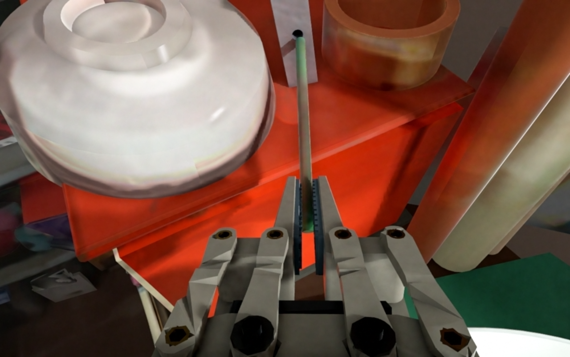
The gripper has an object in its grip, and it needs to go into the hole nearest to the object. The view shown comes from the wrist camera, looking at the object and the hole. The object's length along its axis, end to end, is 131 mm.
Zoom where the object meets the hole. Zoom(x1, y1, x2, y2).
zoom(260, 0, 360, 100)
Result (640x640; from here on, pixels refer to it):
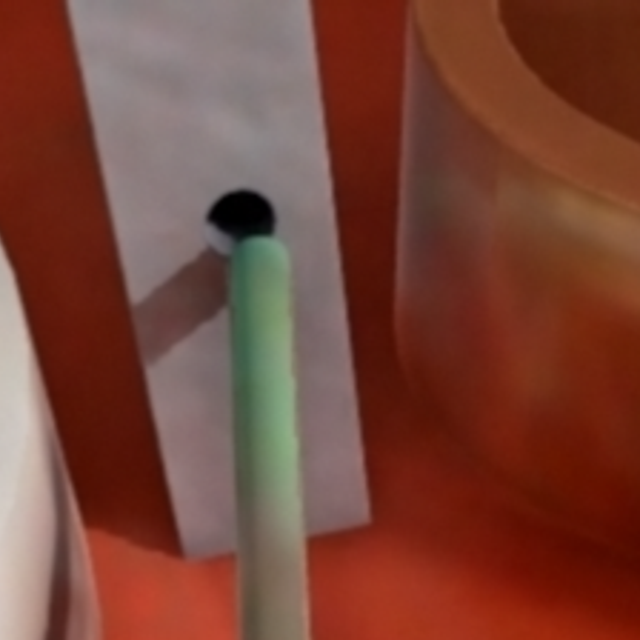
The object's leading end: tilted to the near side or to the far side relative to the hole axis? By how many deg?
near side, 10°
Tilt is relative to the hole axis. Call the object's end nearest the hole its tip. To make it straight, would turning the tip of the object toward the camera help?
No
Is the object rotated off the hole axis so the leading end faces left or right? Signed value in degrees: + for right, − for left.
+8
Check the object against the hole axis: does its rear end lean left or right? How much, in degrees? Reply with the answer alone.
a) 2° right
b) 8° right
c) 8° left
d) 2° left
c
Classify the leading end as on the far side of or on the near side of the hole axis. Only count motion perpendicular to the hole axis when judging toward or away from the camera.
far side
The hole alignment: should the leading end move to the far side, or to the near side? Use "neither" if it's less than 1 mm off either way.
near side
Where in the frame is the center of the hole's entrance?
(240, 223)
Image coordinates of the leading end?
(258, 259)
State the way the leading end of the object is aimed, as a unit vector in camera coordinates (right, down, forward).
[-0.02, -0.92, 0.38]
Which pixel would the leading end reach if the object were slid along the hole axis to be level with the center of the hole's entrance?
(256, 248)
